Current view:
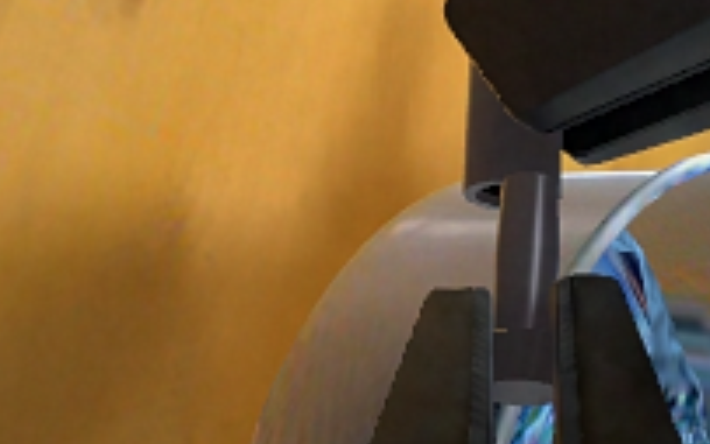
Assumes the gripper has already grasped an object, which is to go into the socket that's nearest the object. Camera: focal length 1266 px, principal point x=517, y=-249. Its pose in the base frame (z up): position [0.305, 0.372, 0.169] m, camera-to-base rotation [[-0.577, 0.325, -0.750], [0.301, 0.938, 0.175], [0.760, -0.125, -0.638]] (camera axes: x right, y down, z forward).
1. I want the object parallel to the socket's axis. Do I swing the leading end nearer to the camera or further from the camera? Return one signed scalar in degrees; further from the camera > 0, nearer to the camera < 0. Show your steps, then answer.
If it were straight, the object would be seen about 71° from end-on
It's seen about 67° from end-on
Its back end leans 71 - 67 = 4° nearer to the camera, so its leading end points further from the camera
So: -4

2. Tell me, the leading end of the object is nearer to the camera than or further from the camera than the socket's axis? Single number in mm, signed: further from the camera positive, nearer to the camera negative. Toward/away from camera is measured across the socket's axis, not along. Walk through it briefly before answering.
Leading end at x=530, y=183, socket at x=512, y=195
Gap along the axis ≈ 0.9 mm
Pushed straight in, it lands at x=531, y=172
Its miss has a component of 24.0 px nearer to the camera
Scale that way ≈ 3.96 px/mm
Offset = 24.0 / 3.96 = 6.1 mm
So: -6.1

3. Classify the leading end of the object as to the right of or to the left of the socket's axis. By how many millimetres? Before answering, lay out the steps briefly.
Leading end at x=530, y=183, socket at x=512, y=195
Gap along the axis ≈ 0.9 mm
Pushed straight in, it lands at x=531, y=172
Its miss has a component of 17.6 px to the right
Scale that way ≈ 11.81 px/mm
Offset = 17.6 / 11.81 = 1.5 mm
So: right, 1.5 mm

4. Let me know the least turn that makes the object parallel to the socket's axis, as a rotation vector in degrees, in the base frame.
[-3, 1, 4]

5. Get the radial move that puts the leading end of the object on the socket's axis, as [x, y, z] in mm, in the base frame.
[-1.6, 3.8, -4.7]

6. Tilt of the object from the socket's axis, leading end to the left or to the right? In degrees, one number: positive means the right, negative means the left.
0

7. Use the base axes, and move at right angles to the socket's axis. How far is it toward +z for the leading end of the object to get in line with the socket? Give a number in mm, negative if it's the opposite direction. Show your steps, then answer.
Move to the right ≈ -1.5 mm, along [-0.55, 0.34, 0.76]
Move further from the camera ≈ 6.1 mm, along [-0.39, 0.70, -0.59]
z: -1.5 × 0.76 + 6.1 × -0.59 = -4.7 mm
So: -4.7

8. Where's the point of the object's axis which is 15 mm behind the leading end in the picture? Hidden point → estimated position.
x=522, y=379

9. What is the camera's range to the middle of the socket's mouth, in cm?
11.6 cm

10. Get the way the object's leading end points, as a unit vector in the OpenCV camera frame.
[0.05, -0.74, 0.67]

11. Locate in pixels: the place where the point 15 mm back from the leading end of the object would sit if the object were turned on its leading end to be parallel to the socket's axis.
x=522, y=383

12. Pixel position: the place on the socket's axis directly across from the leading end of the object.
x=511, y=206
